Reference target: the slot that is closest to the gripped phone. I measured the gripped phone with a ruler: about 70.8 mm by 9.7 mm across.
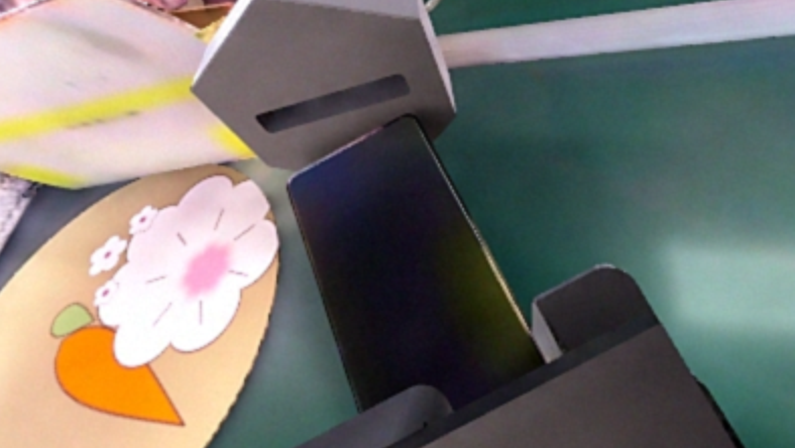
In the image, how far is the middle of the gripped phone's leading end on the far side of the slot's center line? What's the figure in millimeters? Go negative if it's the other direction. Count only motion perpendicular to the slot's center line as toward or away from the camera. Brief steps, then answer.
Leading end at (350, 146), slot at (331, 105)
Gap along the axis ≈ 11.7 mm
Pushed straight in, it lands at (351, 128)
Its miss has a component of 22.3 px to the far side
Scale that way ≈ 1.39 px/mm
Offset = 22.3 / 1.39 = 16.0 mm
Answer: +16.0

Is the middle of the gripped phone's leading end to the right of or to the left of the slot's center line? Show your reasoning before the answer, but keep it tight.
Leading end at (350, 146), slot at (331, 105)
Gap along the axis ≈ 11.7 mm
Pushed straight in, it lands at (351, 128)
Its miss has a component of 21.1 px right
Scale that way ≈ 2.09 px/mm
Offset = 21.1 / 2.09 = 10.1 mm
Answer: right

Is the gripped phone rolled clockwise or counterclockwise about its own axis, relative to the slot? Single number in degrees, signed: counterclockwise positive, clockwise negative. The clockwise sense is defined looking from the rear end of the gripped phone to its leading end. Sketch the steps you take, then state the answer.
Across its leading end, its midline runs from (290, 179) to (410, 114)
Matched to the slot, that would run from (290, 179) to (410, 113)
So it's rolled about 0°
Answer: 0

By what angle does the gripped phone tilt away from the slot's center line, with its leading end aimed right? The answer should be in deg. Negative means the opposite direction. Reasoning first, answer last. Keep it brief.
Leading end at (350, 146)
50 mm back along its center line: (390, 240)
If it were straight, that would be at (346, 242)
The difference has a component of 45.1 px right
At about 2.4 px/mm, that's 45.1 / 2.4 = 18.8 mm
Its rear end leans asin(18.8 / 50) = 22° that way, so its leading end points left
Answer: -22

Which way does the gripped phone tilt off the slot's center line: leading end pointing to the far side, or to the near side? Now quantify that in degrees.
near side, 7°

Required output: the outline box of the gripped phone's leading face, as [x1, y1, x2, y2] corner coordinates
[285, 109, 413, 182]

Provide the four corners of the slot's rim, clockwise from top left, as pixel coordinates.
(252, 116), (402, 72), (412, 93), (269, 134)

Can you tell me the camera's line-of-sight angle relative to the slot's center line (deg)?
46°

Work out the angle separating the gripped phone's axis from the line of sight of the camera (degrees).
61°

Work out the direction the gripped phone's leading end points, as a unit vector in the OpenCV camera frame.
[-0.42, -0.78, 0.47]
